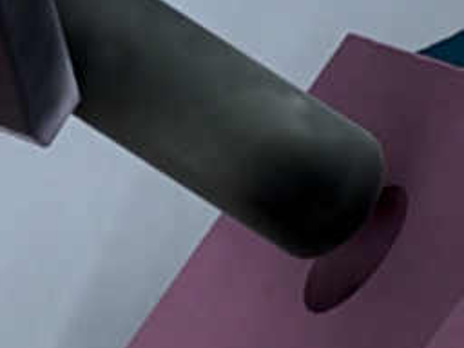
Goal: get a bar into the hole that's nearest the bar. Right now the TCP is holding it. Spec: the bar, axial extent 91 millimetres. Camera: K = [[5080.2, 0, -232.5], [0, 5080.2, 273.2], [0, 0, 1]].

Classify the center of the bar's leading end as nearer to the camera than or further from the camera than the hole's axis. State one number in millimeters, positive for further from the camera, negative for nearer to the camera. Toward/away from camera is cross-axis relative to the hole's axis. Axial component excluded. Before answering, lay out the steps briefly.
Leading end at (367, 219), hole at (355, 249)
Gap along the axis ≈ 1.0 mm
Pushed straight in, it lands at (375, 224)
Its miss has a component of 0.9 px nearer to the camera
Scale that way ≈ 3.44 px/mm
Offset = 0.9 / 3.44 = 0.3 mm
So: -0.3

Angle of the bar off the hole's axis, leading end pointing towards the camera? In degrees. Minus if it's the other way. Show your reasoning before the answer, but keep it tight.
If it were straight, the bar would be seen about 69° from end-on
It's seen about 89° from end-on
Its back end leans 89 - 69 = 20° further from the camera, so its leading end points nearer to the camera
So: +20
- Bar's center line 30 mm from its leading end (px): (129, 65)
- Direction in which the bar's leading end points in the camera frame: [0.83, 0.55, -0.08]
